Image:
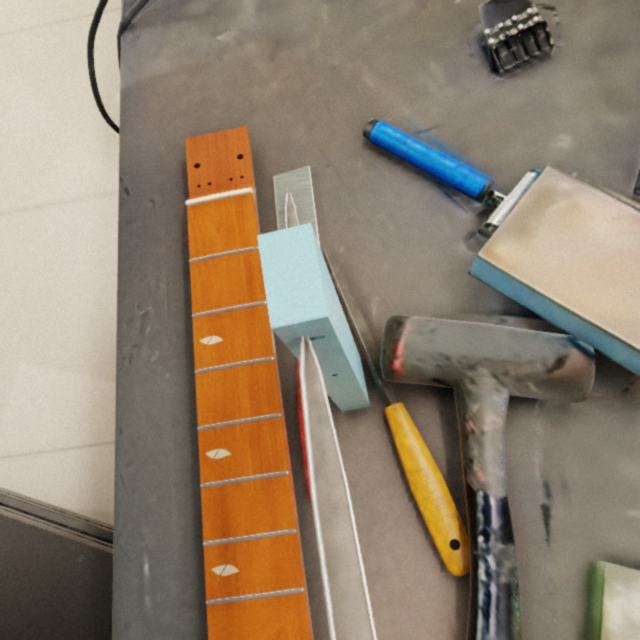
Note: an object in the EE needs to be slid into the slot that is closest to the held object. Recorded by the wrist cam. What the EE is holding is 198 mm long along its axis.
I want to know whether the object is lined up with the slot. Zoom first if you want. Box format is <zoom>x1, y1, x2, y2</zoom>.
<zoom>200, 290, 360, 450</zoom>
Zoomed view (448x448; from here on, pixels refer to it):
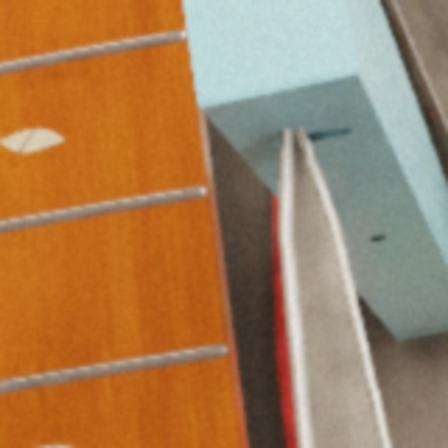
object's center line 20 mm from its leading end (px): (322, 315)

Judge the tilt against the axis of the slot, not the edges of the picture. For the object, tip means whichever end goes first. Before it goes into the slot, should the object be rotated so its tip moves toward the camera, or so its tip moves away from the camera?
It should be rotated so its tip moves toward the camera.

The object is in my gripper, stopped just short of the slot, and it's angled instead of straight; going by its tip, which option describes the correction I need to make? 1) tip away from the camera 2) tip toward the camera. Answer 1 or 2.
2

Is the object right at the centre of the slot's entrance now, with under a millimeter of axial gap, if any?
yes

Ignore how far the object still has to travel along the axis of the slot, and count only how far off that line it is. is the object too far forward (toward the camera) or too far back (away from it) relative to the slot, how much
too far forward, 5 mm
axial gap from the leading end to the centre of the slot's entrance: 0 mm
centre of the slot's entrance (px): (312, 137)
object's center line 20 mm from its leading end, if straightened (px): (324, 320)
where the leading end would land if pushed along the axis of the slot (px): (291, 125)
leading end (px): (292, 129)
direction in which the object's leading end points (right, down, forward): [-0.16, -0.89, 0.43]
